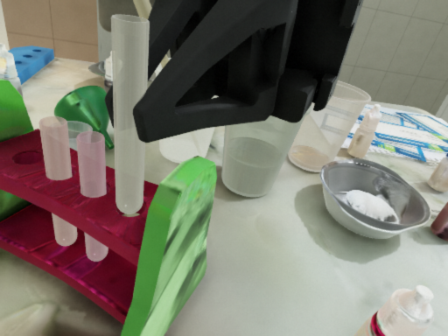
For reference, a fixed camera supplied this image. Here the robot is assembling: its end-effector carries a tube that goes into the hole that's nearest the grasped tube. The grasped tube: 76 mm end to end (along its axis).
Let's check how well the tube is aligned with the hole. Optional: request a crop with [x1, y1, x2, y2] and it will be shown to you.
[60, 120, 220, 280]
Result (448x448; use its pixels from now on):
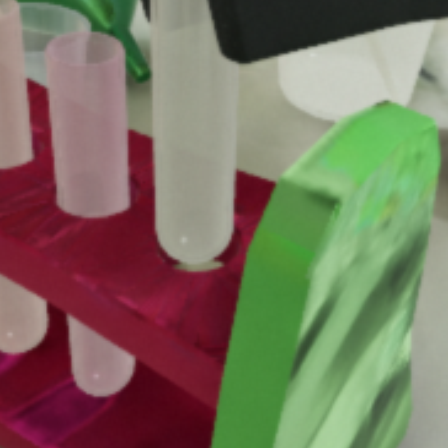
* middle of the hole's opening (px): (199, 241)
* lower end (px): (195, 254)
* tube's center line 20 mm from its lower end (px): (195, 147)
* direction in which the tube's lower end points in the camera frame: [-0.17, 0.83, 0.54]
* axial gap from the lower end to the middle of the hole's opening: 2.4 mm
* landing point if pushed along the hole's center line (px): (194, 265)
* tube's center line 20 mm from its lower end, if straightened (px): (197, 146)
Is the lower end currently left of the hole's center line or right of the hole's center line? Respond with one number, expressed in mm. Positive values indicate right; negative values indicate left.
-0.6
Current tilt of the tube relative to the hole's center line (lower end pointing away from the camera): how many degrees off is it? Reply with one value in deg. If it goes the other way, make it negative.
+1
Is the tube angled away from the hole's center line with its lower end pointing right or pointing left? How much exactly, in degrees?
1° right
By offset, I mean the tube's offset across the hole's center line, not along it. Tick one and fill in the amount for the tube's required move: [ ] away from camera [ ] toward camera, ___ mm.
Away from camera, 5.6 mm
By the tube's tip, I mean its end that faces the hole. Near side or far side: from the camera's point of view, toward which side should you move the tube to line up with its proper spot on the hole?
Far side
